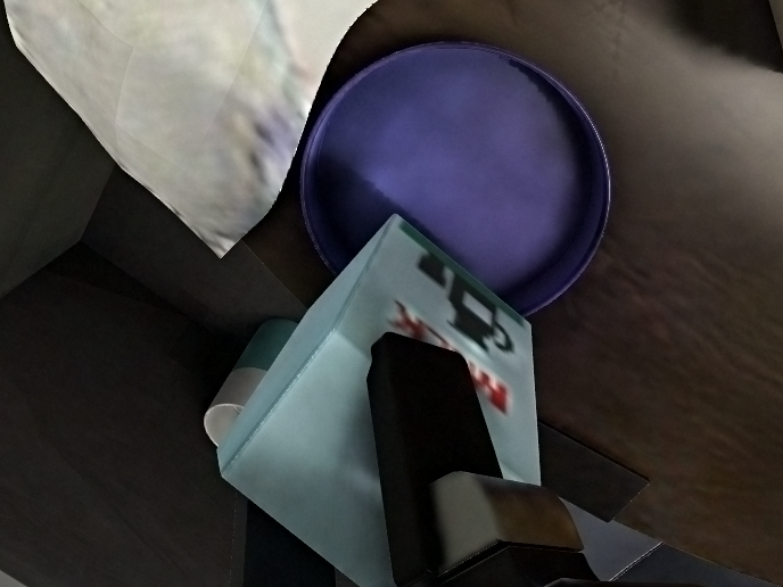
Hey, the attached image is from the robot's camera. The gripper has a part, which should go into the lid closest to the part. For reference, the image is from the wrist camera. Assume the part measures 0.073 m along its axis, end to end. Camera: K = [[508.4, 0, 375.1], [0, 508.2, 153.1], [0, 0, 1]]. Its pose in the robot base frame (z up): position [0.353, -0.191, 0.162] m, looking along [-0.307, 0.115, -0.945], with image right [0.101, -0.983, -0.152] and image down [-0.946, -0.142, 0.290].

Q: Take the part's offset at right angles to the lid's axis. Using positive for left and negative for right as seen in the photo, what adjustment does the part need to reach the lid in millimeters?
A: -6.9 mm

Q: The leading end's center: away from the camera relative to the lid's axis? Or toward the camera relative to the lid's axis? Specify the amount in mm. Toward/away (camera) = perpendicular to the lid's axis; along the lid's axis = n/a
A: Away, 34.0 mm

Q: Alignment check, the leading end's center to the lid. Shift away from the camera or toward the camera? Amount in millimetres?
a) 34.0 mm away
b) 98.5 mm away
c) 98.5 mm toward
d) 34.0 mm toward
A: d

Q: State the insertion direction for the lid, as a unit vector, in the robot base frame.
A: [0.00, 0.00, -1.00]

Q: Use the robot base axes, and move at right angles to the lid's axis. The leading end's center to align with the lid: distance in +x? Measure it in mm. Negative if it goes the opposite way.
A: +34.2

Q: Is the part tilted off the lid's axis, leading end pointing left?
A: No

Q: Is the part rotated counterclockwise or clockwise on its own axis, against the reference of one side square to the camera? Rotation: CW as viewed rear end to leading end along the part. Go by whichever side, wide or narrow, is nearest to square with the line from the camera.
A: Clockwise

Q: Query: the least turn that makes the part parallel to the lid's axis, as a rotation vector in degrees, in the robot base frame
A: [7, 3, 0]

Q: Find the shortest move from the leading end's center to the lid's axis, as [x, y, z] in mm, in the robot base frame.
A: [34.2, -5.5, 0.0]

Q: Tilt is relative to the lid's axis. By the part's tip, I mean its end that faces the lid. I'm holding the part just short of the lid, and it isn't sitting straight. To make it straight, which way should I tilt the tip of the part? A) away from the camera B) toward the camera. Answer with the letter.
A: A

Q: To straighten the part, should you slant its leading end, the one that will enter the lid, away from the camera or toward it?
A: away
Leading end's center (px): (413, 316)
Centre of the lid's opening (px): (448, 199)
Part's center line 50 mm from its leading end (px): (365, 458)
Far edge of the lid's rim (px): (434, 326)
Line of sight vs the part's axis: 38°
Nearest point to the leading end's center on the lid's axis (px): (447, 217)
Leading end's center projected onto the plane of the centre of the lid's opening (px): (416, 292)
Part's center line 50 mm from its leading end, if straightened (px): (393, 457)
